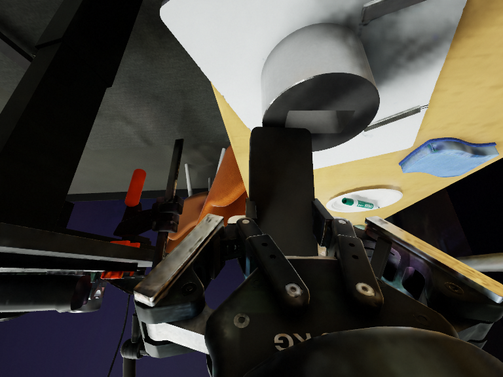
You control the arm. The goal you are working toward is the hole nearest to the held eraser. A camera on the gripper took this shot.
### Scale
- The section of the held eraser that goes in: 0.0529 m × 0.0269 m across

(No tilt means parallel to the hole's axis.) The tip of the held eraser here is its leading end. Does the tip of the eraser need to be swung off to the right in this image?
No.
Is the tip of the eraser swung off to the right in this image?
Yes.
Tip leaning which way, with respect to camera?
Toward the camera.
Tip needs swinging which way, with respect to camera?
Away from the camera.
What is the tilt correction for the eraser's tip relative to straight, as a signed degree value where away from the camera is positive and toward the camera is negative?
+10°
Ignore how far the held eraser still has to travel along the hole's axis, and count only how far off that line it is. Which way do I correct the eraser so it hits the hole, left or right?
right
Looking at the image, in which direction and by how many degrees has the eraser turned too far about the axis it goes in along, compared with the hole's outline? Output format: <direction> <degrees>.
clockwise 3
